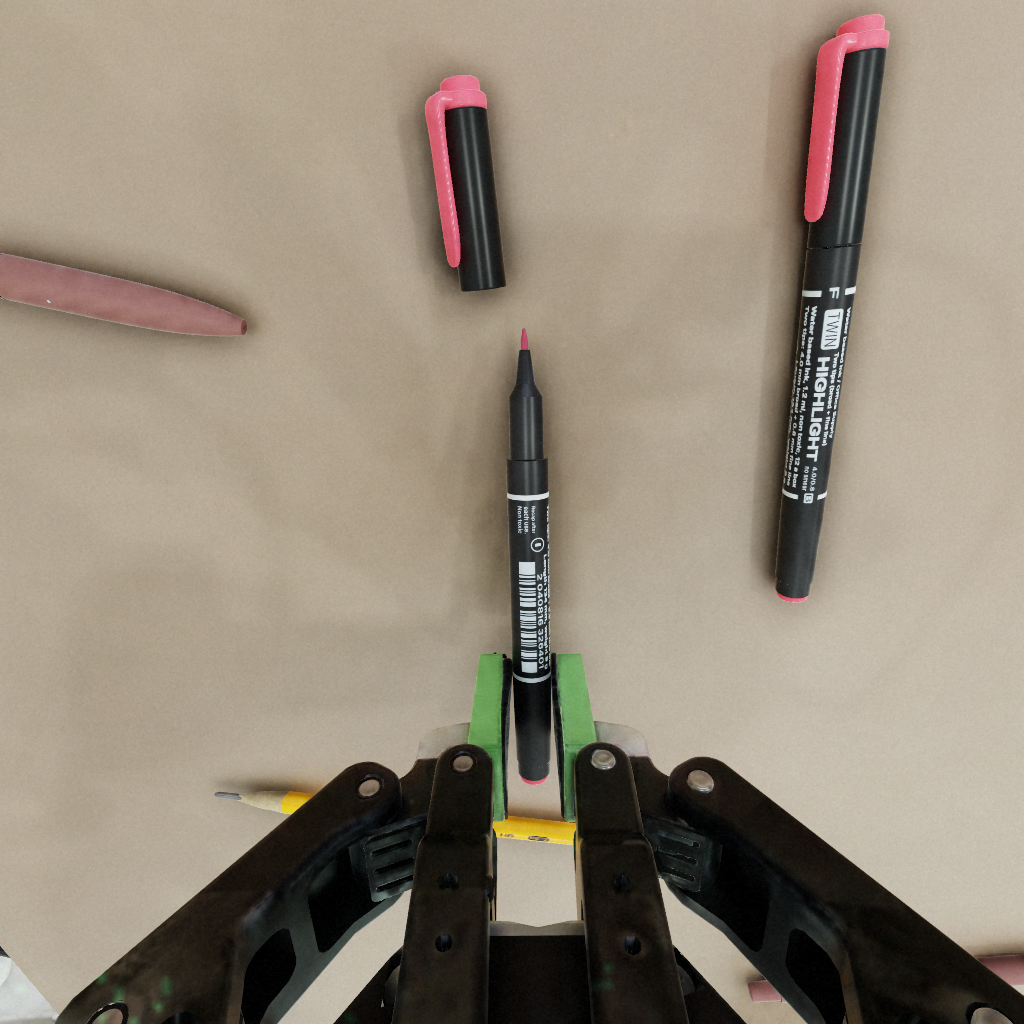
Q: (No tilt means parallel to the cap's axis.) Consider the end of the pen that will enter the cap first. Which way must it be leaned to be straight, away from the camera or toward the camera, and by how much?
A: Toward the camera, 12°
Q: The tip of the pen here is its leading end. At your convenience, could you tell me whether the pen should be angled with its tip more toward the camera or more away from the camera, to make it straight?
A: Toward
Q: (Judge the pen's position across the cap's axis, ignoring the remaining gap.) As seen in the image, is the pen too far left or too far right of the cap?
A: Too far right
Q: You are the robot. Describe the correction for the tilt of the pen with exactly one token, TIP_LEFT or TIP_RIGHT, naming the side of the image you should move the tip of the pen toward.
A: TIP_LEFT
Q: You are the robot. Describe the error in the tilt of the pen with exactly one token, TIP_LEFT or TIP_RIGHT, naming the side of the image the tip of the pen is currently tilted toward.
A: TIP_RIGHT
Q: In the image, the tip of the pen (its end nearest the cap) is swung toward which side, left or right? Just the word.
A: right
